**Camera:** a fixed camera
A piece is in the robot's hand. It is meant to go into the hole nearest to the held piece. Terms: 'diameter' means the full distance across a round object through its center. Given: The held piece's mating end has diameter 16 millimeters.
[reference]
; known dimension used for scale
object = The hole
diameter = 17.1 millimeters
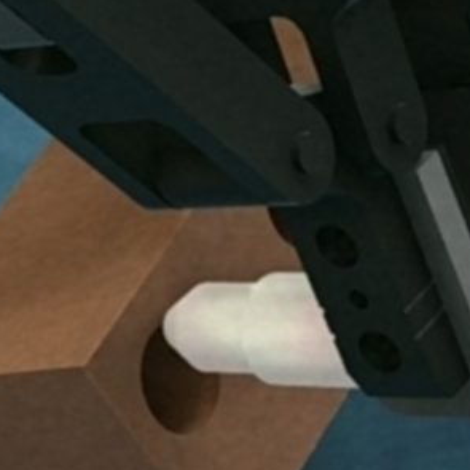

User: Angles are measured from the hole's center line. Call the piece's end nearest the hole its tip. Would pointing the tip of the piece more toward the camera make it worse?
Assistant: Yes
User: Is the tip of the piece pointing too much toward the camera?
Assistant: Yes
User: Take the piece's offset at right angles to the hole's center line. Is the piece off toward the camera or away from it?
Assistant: toward
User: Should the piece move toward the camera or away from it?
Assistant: away
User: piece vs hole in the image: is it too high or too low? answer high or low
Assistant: high
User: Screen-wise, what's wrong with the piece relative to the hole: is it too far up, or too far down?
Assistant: It's too far up on the screen.
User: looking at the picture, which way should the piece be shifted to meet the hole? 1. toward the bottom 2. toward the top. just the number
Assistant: 1
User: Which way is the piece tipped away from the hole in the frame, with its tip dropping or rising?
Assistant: rising
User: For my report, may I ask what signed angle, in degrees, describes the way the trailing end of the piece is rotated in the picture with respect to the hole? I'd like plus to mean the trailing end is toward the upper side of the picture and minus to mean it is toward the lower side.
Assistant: -5°
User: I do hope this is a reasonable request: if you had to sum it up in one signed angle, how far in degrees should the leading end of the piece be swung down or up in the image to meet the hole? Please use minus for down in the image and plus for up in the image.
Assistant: -5°
